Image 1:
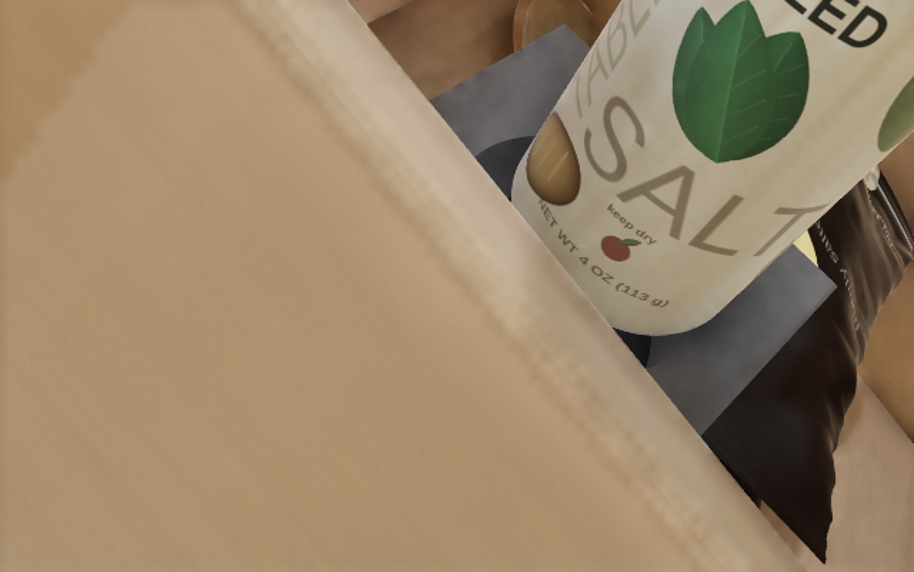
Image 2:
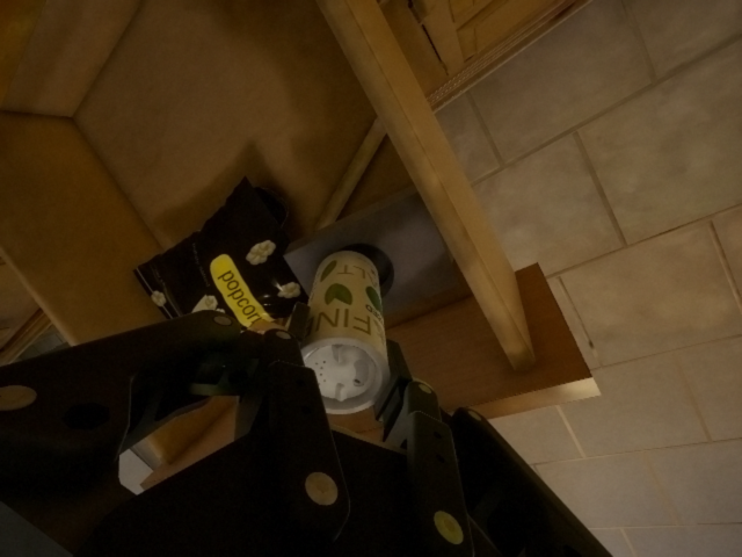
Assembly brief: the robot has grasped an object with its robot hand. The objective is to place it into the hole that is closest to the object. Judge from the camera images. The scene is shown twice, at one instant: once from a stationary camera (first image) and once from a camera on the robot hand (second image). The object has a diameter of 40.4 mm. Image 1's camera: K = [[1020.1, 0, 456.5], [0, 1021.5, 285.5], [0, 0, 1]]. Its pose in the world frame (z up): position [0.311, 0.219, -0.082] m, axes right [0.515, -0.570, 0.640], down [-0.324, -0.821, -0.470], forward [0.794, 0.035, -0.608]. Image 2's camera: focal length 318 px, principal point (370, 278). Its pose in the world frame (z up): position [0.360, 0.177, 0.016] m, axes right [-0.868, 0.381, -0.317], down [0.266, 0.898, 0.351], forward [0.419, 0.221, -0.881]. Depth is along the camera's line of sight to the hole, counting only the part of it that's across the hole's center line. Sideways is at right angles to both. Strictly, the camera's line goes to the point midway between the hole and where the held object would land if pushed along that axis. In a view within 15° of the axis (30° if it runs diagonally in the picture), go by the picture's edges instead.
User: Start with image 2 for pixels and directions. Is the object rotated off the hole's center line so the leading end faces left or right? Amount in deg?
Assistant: right, 1°

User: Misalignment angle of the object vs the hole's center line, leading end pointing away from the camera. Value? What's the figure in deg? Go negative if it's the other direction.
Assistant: -1

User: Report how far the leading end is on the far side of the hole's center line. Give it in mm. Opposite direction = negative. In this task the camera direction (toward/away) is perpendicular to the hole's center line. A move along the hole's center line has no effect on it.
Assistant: 1.3

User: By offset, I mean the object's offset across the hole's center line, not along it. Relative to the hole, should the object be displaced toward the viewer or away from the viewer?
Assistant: Toward the viewer
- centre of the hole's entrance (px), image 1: (578, 247)
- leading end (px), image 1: (620, 233)
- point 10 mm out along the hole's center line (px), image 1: (605, 213)
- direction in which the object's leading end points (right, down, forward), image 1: [-0.33, 0.52, 0.79]
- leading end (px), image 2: (347, 278)
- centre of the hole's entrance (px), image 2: (359, 276)
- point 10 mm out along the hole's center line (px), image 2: (360, 282)
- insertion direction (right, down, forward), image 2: [-0.05, -0.43, 0.90]
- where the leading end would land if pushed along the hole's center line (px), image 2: (347, 277)
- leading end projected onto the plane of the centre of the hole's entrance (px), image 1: (617, 236)

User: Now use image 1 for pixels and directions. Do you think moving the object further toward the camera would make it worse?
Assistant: No

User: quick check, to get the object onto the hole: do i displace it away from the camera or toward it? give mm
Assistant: toward the camera, 7.4 mm
